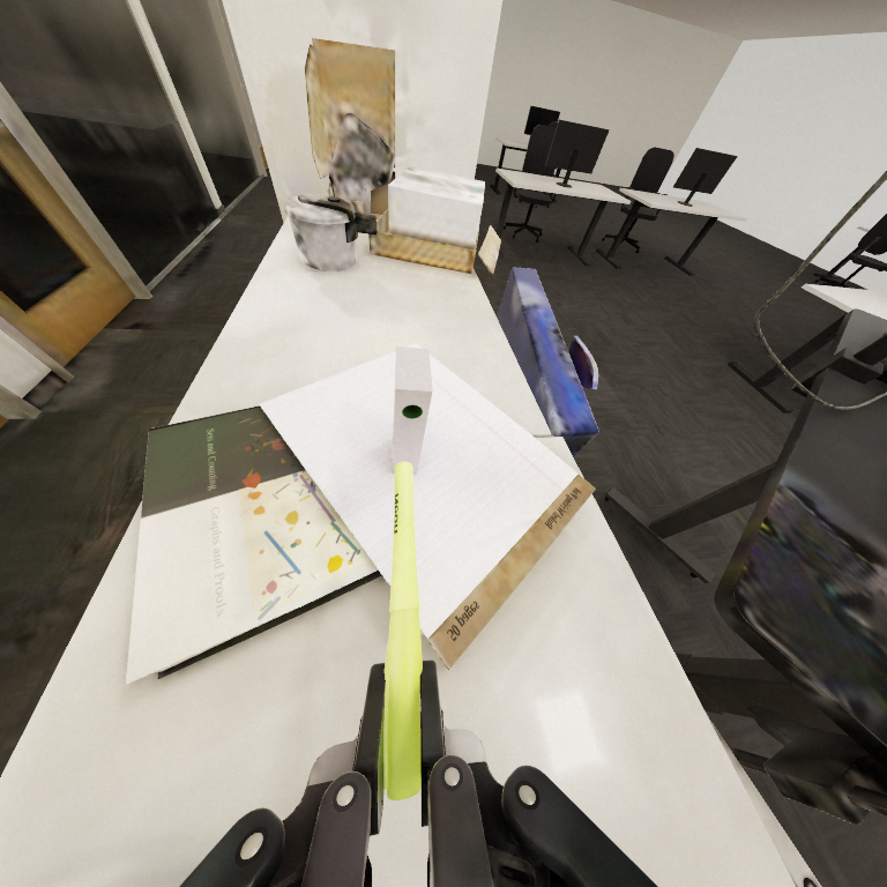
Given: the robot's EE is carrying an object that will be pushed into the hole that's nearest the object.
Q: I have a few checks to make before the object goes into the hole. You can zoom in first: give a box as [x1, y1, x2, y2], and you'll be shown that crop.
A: [270, 370, 470, 570]
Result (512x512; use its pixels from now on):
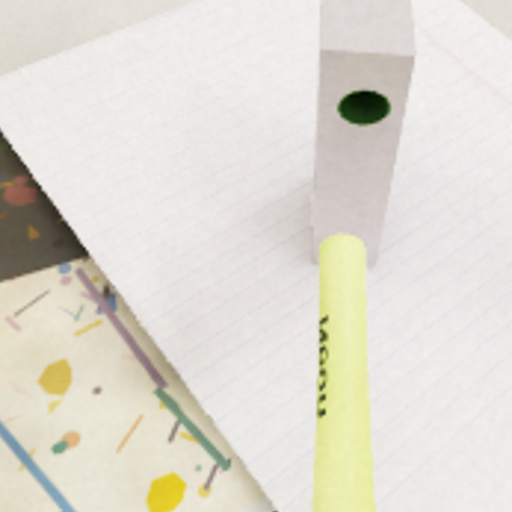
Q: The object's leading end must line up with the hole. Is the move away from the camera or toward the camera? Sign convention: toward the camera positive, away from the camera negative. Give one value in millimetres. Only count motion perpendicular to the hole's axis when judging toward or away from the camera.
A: -1
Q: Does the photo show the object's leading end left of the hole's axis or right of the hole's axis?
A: Left
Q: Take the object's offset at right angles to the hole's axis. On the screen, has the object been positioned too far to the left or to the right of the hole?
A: It has been positioned too far to the left.
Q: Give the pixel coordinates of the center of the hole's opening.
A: (364, 108)
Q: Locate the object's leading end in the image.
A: (342, 242)
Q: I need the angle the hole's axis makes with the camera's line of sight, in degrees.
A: 47°
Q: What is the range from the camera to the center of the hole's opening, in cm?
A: 19.6 cm
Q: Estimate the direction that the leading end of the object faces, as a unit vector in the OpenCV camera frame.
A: [-0.08, -0.80, 0.59]
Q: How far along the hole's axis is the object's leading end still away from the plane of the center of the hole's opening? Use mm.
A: 44 mm
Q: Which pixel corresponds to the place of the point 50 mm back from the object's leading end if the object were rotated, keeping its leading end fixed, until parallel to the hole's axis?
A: (342, 458)
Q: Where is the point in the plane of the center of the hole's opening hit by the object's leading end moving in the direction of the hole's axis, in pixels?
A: (341, 105)
